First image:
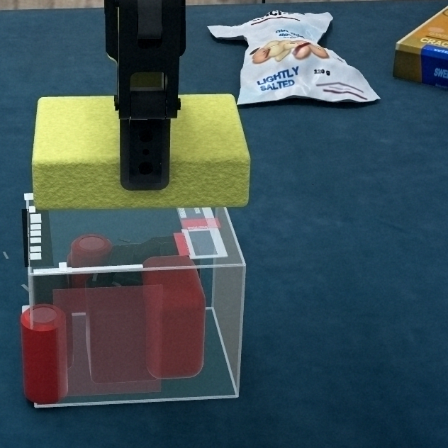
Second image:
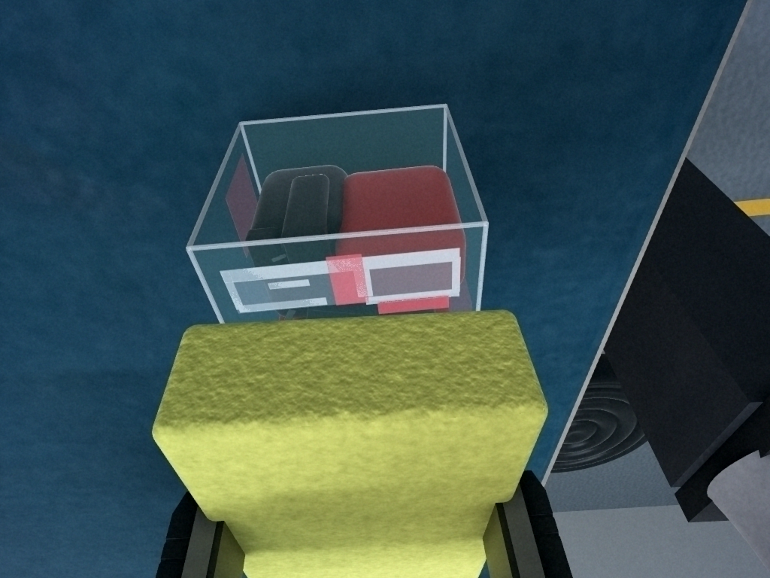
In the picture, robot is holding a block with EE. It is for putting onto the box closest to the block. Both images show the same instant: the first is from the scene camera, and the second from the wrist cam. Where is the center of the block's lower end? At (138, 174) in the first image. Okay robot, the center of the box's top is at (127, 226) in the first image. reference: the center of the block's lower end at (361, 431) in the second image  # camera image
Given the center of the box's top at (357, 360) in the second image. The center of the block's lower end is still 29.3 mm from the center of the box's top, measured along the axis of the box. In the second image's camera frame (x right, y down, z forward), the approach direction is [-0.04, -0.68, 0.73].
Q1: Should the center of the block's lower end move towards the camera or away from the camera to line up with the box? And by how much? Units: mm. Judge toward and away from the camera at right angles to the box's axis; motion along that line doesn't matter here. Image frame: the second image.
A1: away, 5 mm
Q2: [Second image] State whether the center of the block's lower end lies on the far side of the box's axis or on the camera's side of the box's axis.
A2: camera's side
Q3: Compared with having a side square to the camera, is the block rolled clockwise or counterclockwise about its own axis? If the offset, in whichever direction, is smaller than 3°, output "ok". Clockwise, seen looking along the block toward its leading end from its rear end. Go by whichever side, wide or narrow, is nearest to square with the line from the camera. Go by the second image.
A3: ok
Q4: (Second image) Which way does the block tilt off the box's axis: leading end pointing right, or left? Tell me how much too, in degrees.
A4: left, 1°
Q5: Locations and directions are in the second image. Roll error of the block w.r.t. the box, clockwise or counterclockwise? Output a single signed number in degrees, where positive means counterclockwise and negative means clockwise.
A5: -4
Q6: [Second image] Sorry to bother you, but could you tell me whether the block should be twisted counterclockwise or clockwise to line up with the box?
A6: Counterclockwise
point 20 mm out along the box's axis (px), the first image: (127, 190)
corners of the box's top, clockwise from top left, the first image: (21, 192), (219, 183), (247, 263), (22, 274)
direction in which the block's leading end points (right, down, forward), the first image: [0.02, 0.88, 0.48]
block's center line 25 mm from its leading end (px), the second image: (363, 524)
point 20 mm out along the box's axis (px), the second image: (358, 413)
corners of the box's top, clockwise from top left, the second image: (181, 248), (491, 222), (469, 432), (274, 447)
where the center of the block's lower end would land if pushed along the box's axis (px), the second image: (360, 350)
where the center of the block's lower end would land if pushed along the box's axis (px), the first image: (138, 226)
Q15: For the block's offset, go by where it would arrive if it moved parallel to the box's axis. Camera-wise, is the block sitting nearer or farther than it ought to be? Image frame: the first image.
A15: nearer
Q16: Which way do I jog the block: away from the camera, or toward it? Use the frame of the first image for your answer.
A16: away
